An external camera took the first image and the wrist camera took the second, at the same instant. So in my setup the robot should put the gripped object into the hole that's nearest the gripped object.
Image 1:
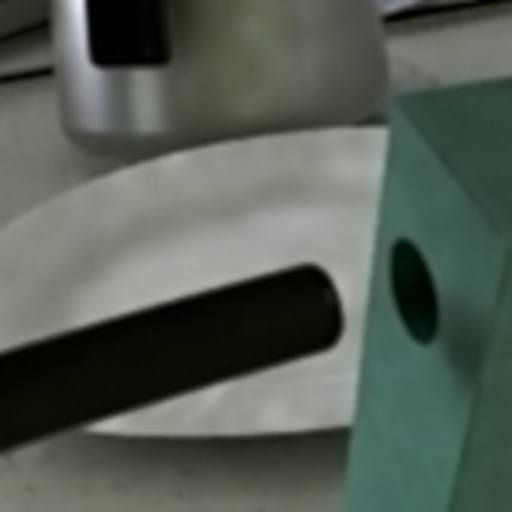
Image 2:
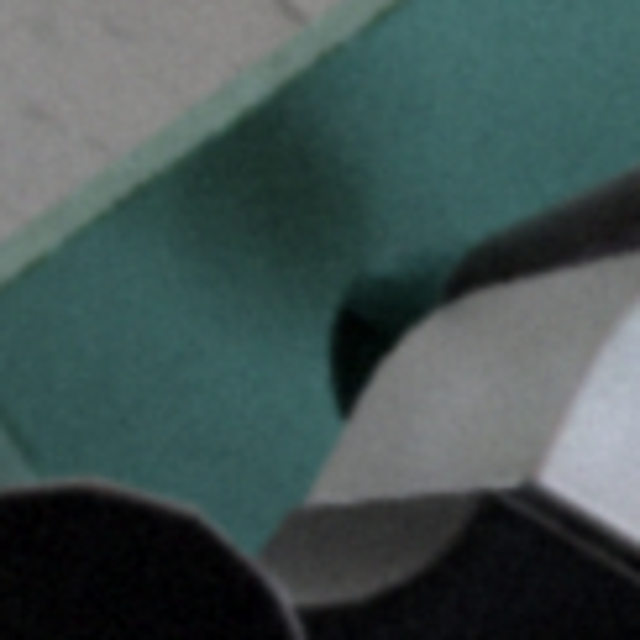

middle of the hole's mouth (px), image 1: (413, 292)
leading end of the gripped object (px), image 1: (330, 303)
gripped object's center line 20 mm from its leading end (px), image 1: (165, 350)
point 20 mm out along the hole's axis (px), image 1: (255, 333)
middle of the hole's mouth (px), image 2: (450, 367)
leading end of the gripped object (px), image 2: (519, 344)
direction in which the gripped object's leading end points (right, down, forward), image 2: [-0.49, 0.30, 0.82]
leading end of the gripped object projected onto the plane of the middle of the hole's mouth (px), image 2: (412, 383)
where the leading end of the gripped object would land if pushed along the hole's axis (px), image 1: (417, 281)

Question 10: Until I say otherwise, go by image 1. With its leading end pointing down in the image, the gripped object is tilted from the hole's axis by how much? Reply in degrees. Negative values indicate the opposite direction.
-1

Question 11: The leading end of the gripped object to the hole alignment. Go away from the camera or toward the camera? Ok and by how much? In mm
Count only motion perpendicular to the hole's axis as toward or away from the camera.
away, 2.1 mm

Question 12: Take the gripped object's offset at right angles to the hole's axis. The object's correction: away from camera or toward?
Away from the camera.

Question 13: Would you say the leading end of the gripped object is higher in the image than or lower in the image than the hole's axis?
higher
